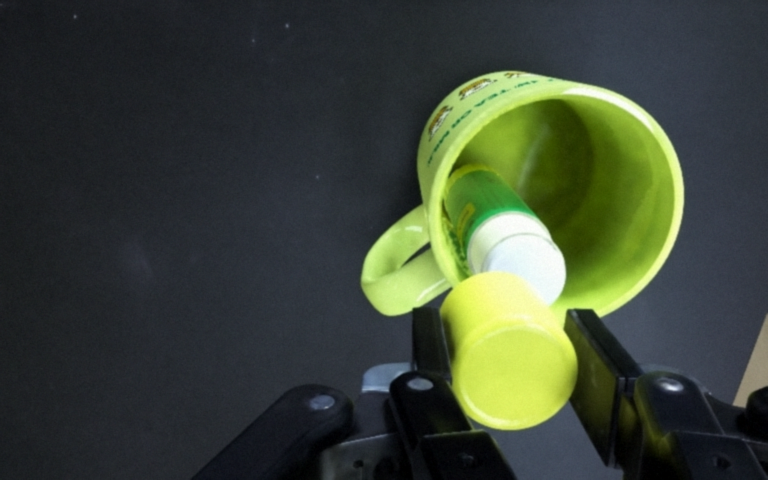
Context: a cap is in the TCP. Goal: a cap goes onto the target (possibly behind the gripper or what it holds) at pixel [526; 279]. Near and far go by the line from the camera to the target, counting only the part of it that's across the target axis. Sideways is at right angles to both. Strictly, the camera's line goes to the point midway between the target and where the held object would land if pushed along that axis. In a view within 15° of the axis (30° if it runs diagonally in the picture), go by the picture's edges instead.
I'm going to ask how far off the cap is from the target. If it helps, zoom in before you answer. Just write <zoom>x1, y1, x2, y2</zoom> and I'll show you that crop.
<zoom>370, 150, 660, 440</zoom>
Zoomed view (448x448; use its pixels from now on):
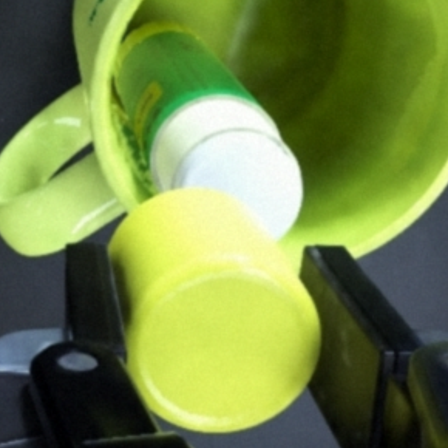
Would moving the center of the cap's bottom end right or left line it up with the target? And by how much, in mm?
Right, 14.3 mm
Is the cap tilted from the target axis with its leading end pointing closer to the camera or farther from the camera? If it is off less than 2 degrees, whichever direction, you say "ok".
ok
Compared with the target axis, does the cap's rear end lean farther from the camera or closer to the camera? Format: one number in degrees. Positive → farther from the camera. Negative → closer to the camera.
-1
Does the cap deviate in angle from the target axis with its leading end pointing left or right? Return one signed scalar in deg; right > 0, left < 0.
-1
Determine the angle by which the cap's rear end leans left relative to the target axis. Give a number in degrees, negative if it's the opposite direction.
-1
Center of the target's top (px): [241, 199]
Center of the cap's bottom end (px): [189, 268]
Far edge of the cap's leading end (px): [224, 336]
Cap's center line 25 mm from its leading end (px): [217, 335]
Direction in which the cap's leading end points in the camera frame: [-0.01, -0.29, 0.96]
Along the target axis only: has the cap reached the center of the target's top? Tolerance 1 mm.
No
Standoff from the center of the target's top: 22.8 mm
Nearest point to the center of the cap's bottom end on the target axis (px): [269, 246]
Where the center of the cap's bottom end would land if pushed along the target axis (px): [170, 218]
